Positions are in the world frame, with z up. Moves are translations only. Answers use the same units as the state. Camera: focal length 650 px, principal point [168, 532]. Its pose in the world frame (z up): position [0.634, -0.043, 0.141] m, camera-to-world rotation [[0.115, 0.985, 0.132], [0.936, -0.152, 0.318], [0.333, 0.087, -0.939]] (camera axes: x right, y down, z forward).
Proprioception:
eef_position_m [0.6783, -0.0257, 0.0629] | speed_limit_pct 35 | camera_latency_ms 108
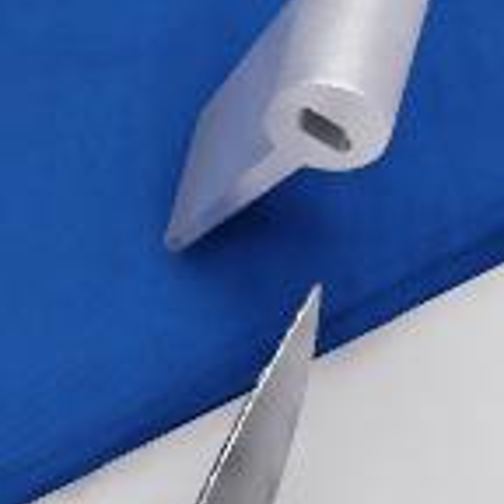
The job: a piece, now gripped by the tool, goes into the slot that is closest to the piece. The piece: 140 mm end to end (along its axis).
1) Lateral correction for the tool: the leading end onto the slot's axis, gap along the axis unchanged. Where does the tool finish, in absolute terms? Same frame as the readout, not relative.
[0.6776, -0.0273, 0.0554]
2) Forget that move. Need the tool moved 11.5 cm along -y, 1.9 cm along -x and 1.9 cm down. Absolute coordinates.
[0.6593, -0.1407, 0.0439]
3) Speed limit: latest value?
35%
